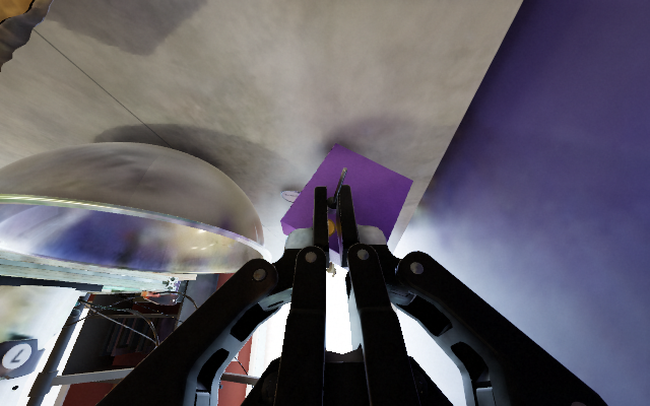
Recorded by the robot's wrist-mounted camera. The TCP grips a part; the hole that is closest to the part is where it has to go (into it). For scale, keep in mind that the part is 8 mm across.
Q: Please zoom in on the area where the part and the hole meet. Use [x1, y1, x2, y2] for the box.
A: [280, 160, 390, 270]
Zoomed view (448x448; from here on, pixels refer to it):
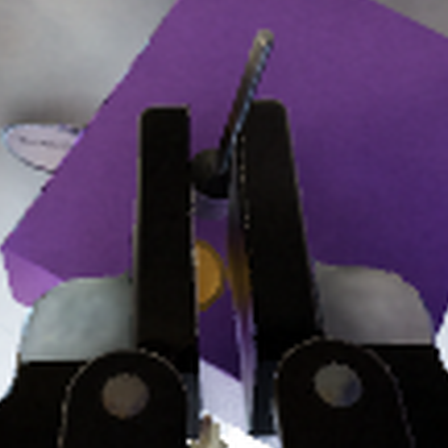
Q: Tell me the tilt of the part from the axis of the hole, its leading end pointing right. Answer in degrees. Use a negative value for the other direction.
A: -1.6
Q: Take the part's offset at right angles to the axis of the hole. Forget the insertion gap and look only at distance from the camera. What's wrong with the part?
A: Too far from the camera.
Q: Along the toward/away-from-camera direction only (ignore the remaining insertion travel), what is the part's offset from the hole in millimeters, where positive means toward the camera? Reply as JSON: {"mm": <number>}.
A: {"mm": -5.1}
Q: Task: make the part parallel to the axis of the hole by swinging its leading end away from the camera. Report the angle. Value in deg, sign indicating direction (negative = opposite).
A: 2.5
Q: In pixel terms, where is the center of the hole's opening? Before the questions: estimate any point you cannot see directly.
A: (186, 274)
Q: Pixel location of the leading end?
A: (208, 199)
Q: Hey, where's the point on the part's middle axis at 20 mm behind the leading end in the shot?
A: (234, 125)
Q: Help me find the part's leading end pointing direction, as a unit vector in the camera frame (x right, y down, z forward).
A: [-0.13, 0.48, 0.87]
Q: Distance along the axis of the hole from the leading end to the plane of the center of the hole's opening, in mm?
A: 17.5 mm
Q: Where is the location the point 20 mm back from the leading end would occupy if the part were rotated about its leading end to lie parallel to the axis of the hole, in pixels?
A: (228, 130)
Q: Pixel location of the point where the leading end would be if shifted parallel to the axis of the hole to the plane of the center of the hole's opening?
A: (194, 245)
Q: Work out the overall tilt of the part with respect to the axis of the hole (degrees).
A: 3.0
